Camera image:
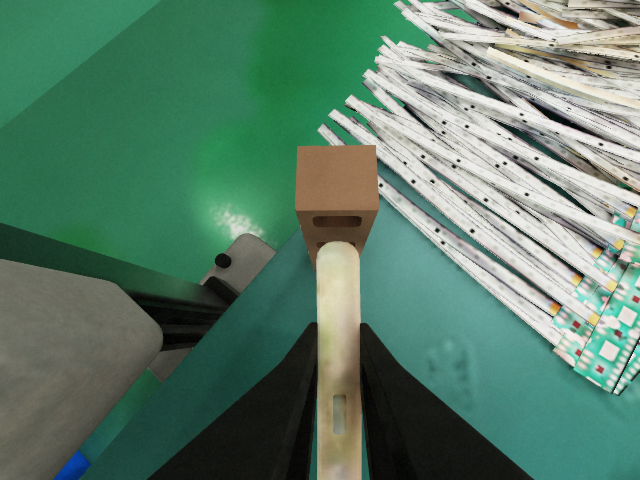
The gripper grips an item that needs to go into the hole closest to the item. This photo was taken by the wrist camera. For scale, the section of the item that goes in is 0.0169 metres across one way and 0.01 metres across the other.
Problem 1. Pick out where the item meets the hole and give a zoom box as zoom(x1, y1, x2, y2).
zoom(150, 160, 440, 450)
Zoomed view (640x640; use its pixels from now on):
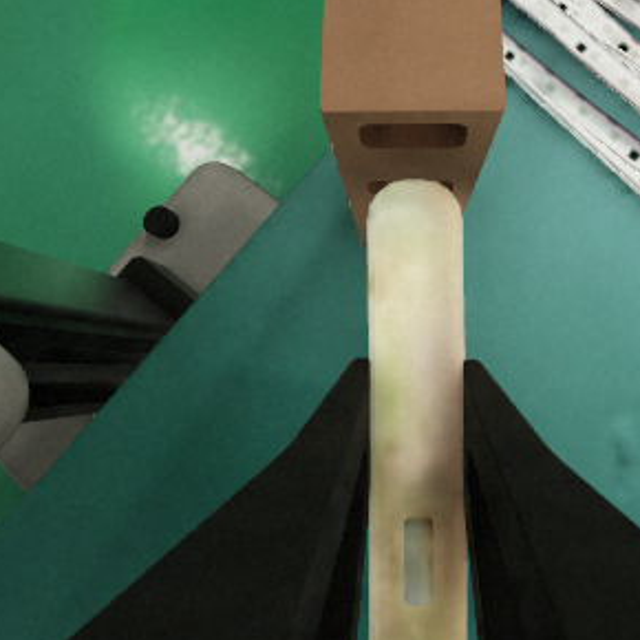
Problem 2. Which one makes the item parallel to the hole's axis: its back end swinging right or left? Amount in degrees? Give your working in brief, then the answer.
Leading end at [414, 180]
50 mm back along its center line: [416, 462]
If it were straight, that would be at [416, 485]
The difference has a component of 0.2 px left
At about 6.01 px/mm, that's 0.2 / 6.01 = 0.0 mm
Its back end leans asin(0.0 / 50) = 0° that way
=> 0°
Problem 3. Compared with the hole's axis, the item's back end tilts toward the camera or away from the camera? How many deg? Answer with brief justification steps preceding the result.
If it were straight, the item would be seen about 73° from end-on
It's seen about 88° from end-on
Its back end leans 88 - 73 = 15° away from the camera, so its leading end points toward the camera
=> 15° away
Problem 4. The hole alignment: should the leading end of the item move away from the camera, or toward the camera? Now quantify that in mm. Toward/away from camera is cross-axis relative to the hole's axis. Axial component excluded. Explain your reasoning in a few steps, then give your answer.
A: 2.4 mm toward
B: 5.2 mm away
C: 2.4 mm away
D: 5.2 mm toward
Leading end at [414, 180], hole at [412, 136]
Gap along the axis ≈ 6.4 mm
Pushed straight in, it lands at [414, 146]
Its miss has a component of 10.1 px away from the camera
Scale that way ≈ 1.96 px/mm
Offset = 10.1 / 1.96 = 5.2 mm
=> D
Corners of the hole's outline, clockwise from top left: [357, 124], [470, 123], [463, 148], [361, 148]
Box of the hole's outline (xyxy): [357, 123, 470, 148]
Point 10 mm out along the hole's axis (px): [413, 191]
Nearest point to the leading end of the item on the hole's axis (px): [413, 171]
